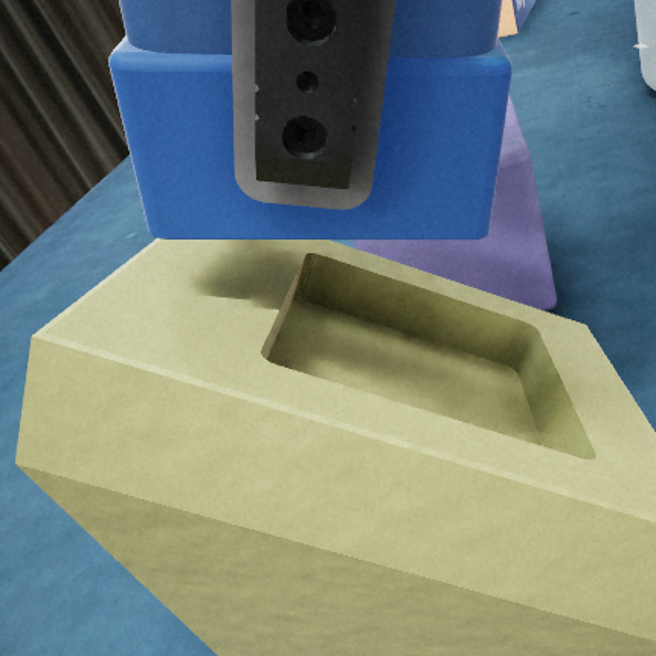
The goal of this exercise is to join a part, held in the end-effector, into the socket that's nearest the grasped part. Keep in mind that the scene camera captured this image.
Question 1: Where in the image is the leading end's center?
(326, 162)
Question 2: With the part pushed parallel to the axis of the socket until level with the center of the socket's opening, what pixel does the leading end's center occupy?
(293, 275)
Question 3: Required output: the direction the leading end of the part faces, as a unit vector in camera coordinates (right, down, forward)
[-0.03, 0.76, 0.65]
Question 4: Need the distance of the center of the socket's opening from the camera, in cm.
14.9 cm
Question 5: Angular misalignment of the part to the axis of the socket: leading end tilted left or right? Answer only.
right
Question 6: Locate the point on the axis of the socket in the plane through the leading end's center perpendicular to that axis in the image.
(473, 224)
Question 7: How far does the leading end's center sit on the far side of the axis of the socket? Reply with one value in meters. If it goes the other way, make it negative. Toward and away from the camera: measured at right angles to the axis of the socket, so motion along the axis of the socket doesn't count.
+0.010
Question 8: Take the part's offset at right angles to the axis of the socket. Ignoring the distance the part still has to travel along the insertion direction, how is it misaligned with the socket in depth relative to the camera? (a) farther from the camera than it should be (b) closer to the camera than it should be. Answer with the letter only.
a
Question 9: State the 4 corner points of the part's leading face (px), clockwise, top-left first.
(205, 105), (453, 108), (492, 241), (144, 240)
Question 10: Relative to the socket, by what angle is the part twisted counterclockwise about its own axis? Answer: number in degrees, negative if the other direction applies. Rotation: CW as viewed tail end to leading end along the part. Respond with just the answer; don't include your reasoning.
+6.6
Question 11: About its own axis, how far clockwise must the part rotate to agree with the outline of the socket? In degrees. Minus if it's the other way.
+6.6
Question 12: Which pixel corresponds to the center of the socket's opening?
(428, 338)
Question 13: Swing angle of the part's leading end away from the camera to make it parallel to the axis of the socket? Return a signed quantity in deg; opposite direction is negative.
-18.3
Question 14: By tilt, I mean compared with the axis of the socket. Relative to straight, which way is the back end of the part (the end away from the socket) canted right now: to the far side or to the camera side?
Camera side
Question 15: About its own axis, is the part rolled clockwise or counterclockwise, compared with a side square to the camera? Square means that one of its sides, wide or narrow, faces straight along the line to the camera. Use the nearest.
clockwise
